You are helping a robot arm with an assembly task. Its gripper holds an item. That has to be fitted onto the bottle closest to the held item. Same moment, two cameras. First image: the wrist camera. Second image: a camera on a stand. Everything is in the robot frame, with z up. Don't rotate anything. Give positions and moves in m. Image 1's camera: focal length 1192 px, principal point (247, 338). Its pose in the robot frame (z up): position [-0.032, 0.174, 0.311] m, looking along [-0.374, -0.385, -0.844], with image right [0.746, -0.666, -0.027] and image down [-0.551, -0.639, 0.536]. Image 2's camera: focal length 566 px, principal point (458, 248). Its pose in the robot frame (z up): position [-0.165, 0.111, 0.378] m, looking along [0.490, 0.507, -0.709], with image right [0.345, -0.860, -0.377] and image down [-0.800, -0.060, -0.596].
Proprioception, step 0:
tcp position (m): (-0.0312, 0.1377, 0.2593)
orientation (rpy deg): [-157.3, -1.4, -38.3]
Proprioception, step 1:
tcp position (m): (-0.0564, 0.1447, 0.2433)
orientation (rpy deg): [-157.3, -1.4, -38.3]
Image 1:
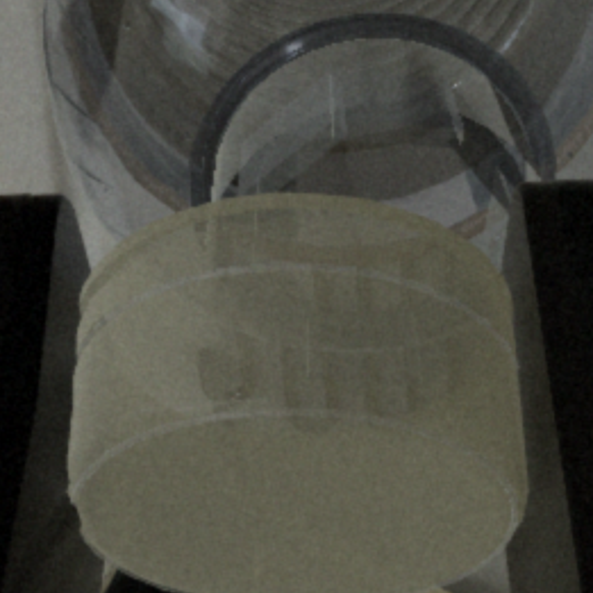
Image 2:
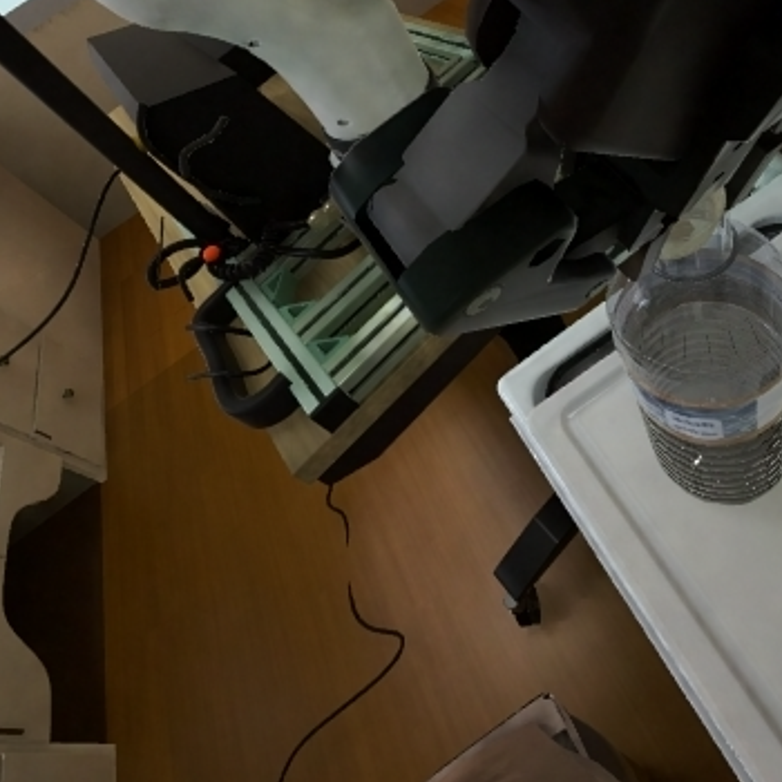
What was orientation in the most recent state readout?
[-157.3, -1.4, -38.3]

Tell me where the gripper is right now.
(-0.0564, 0.1447, 0.2433)

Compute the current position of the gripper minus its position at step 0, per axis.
(-0.0252, 0.0070, -0.0160)
